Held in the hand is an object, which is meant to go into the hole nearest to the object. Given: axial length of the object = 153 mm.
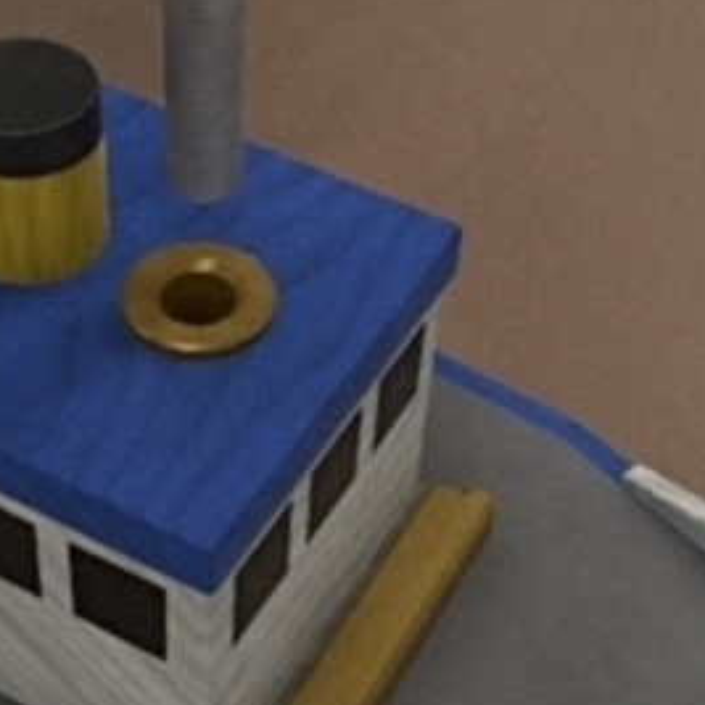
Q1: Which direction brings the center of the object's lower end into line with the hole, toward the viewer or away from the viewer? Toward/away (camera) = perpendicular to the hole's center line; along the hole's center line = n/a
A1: toward
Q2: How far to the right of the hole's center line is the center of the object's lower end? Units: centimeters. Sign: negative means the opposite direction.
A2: +0.07
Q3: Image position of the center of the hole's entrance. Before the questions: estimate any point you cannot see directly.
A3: (198, 291)
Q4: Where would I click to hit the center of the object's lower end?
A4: (205, 189)
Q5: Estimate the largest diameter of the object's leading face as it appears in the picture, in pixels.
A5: 70
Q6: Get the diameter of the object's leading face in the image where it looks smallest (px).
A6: 45
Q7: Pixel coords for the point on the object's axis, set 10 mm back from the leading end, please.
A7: (204, 114)
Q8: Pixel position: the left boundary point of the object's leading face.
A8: (170, 189)
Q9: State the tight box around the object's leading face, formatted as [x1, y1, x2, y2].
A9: [170, 167, 240, 212]
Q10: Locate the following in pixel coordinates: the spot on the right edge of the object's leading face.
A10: (240, 189)
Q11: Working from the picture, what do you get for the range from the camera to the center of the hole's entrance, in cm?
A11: 18.9 cm
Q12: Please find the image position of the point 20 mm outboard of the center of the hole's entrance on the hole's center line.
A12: (199, 147)
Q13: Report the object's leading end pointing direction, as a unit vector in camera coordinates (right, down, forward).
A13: [-0.05, 0.72, 0.69]
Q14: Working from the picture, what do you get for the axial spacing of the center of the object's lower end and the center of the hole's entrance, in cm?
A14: 1.05
